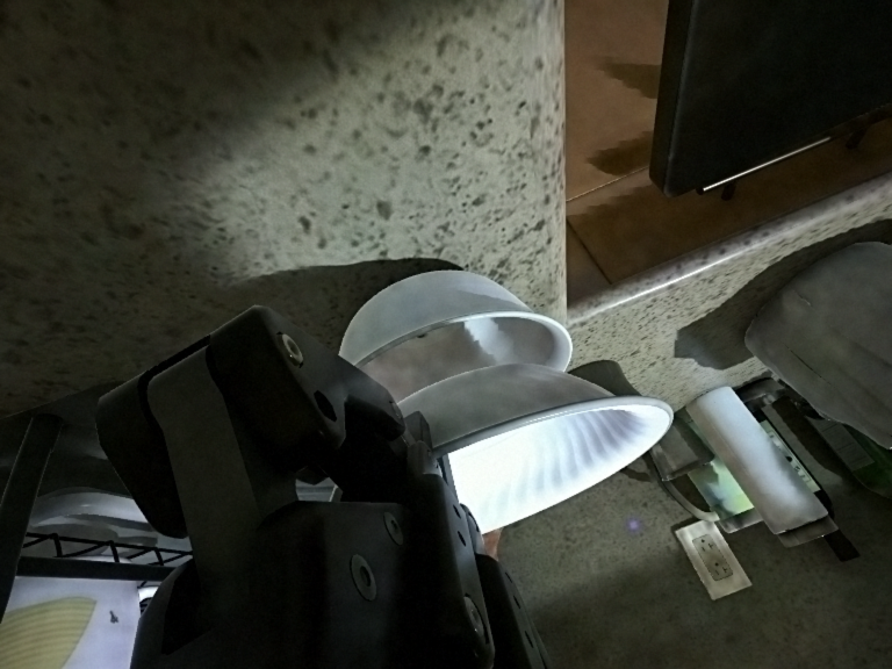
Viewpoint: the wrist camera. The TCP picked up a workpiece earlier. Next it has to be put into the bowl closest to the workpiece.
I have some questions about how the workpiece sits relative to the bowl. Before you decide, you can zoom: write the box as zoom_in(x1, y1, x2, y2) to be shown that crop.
zoom_in(250, 230, 680, 660)
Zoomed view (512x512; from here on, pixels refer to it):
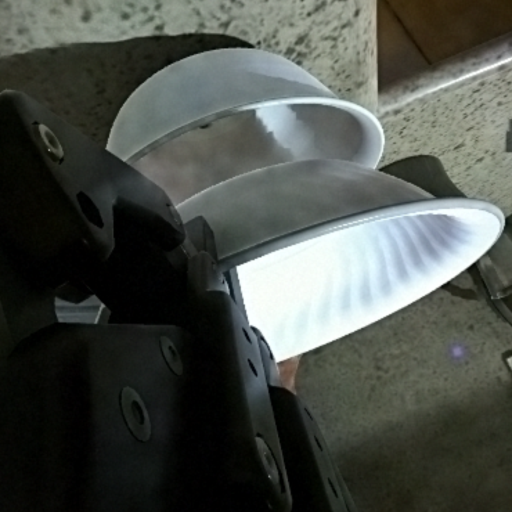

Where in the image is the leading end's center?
(252, 225)

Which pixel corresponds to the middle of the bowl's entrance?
(241, 200)

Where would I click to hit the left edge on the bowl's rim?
(100, 252)

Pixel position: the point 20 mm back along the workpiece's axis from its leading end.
(268, 266)

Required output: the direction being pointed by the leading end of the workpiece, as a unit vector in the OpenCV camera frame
[-0.31, -0.79, 0.53]

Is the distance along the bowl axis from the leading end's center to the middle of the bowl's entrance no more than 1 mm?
No

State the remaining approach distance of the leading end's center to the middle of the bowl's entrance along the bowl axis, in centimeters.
1.74 cm

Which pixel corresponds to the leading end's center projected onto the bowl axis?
(253, 232)

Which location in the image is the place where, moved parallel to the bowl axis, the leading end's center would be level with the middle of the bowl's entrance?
(240, 192)

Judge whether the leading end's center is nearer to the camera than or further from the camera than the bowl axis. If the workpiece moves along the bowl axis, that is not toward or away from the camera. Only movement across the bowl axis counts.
Nearer

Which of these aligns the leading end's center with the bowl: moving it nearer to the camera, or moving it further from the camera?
Further
